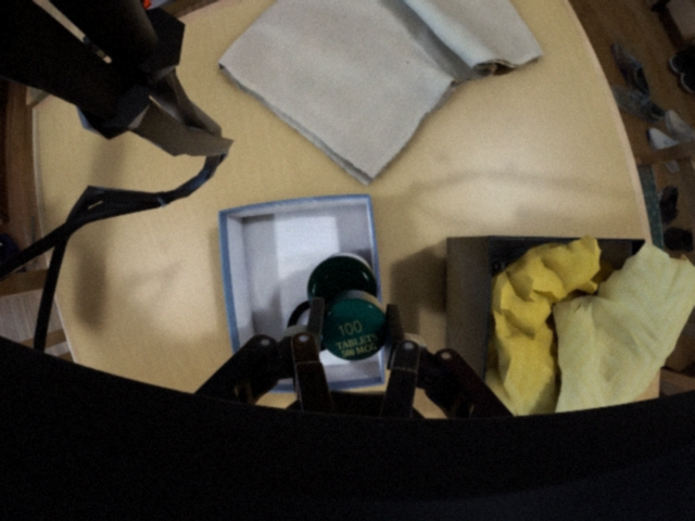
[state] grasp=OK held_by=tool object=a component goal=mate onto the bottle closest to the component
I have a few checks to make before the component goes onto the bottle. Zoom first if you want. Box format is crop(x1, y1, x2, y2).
crop(280, 240, 430, 390)
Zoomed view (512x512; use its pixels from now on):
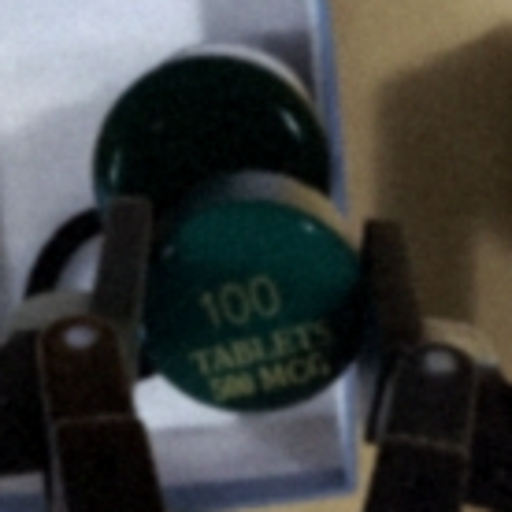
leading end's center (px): (251,274)
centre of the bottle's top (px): (205,195)
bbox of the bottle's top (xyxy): [123, 112, 289, 276]
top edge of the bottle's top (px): (205,112)
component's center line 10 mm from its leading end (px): (251,297)
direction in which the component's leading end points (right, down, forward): [0.01, -0.23, 0.97]
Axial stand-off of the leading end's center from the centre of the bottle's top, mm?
Can't tell exactly from nearly end-on: about 0 to 21 mm. A side view would settle it.
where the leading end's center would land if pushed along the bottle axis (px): (252,263)
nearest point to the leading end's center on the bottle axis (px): (203,203)
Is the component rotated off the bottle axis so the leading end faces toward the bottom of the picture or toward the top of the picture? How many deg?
10 degrees up
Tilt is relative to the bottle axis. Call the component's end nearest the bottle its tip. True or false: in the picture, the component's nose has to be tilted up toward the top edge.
False
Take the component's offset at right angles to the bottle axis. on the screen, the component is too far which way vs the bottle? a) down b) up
a
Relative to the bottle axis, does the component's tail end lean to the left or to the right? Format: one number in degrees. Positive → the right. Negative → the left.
1
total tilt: 10 degrees
